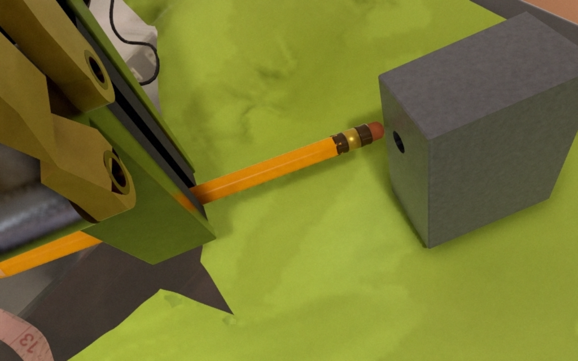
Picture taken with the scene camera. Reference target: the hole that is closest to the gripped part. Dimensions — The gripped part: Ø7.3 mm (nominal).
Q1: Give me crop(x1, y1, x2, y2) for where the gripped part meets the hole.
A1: crop(260, 50, 410, 200)
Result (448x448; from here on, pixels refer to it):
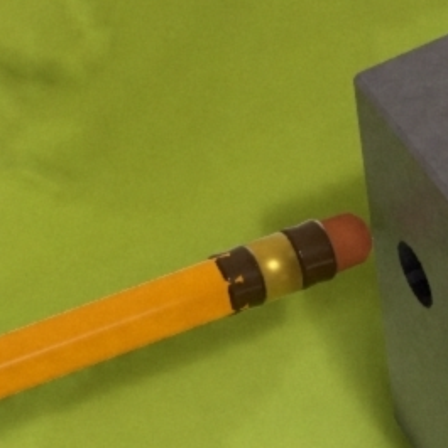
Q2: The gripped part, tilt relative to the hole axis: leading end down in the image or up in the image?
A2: Down
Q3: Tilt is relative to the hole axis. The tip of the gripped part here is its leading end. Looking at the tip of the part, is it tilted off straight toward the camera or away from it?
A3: Away
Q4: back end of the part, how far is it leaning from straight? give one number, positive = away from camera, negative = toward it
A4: -7°
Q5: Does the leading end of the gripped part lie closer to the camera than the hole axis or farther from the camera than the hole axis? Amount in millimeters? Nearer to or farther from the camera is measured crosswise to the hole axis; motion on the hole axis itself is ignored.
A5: 1.1 mm farther
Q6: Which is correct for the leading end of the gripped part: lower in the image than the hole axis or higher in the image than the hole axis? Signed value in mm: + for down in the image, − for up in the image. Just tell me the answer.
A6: -6.5
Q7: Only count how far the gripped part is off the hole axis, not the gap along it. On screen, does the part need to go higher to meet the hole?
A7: No
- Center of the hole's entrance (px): x=414, y=274
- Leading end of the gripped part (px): x=365, y=233
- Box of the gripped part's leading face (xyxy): [352, 208, 378, 258]
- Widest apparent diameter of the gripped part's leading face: 53 px
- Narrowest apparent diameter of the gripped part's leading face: 19 px
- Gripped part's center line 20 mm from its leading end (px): x=203, y=292
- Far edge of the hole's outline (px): x=405, y=277
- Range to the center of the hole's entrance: 14.3 cm
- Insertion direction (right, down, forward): [0.92, -0.39, -0.02]
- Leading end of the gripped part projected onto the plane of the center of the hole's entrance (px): x=389, y=223
